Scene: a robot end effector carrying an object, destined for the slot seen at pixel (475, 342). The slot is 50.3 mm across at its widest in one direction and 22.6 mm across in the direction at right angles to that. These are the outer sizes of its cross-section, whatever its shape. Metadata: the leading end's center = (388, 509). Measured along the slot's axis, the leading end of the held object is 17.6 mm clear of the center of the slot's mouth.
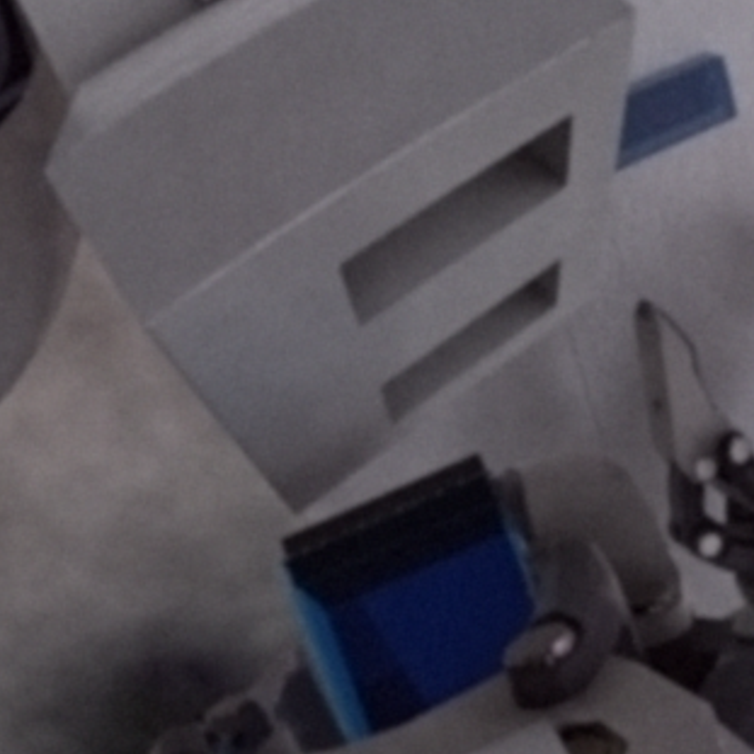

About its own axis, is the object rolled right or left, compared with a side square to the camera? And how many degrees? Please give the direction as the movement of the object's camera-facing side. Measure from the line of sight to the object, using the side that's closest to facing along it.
7° left
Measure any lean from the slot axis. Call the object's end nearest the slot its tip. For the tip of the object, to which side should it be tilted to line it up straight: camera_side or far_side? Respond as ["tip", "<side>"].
["tip", "camera_side"]
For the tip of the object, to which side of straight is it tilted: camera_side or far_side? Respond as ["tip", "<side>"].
["tip", "far_side"]
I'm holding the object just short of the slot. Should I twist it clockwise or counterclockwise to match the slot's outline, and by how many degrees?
Clockwise, 4 degrees.
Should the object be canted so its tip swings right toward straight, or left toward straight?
Left
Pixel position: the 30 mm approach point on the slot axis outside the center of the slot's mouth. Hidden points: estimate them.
(560, 439)
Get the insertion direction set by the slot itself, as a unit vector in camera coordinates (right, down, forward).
[-0.61, -0.73, 0.32]
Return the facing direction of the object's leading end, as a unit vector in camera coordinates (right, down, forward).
[-0.34, -0.78, 0.52]
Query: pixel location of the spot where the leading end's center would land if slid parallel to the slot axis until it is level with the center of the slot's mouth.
(342, 450)
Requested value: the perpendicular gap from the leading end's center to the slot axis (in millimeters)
39
